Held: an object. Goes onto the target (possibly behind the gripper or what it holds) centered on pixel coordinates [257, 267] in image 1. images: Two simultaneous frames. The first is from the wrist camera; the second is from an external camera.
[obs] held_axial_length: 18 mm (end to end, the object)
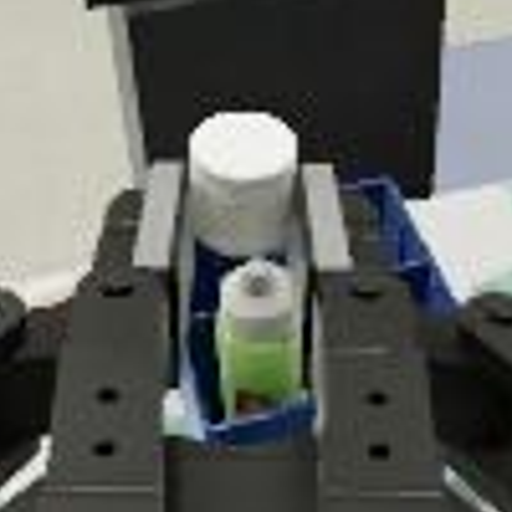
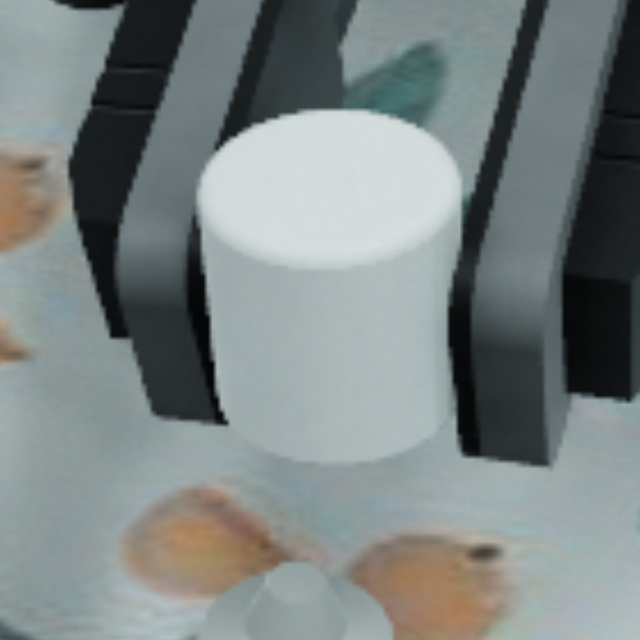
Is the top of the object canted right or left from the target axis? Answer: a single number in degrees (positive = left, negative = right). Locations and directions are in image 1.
-4

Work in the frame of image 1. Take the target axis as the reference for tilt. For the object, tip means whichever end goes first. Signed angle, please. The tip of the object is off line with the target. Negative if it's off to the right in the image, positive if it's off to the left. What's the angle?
4°

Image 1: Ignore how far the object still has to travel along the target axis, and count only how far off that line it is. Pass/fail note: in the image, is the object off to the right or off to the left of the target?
Off to the left

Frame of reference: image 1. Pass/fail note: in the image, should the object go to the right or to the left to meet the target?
To the right

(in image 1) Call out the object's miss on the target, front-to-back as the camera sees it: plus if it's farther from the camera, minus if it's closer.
-5 mm
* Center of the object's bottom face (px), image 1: (242, 222)
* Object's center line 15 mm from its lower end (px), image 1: (243, 157)
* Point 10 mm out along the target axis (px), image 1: (254, 228)
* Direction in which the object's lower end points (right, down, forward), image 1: [-0.01, 0.73, 0.69]
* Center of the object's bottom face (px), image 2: (341, 387)
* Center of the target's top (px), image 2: (296, 582)
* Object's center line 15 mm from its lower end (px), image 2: (331, 216)
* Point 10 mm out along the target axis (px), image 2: (296, 487)
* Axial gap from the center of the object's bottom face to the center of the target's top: 16 mm
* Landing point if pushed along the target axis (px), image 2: (337, 542)
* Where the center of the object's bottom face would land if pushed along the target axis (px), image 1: (246, 285)

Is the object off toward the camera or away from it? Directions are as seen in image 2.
away

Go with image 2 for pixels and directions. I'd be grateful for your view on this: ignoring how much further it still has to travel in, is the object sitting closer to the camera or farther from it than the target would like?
farther

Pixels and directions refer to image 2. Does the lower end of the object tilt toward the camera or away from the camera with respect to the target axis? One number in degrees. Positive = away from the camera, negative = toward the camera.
-2
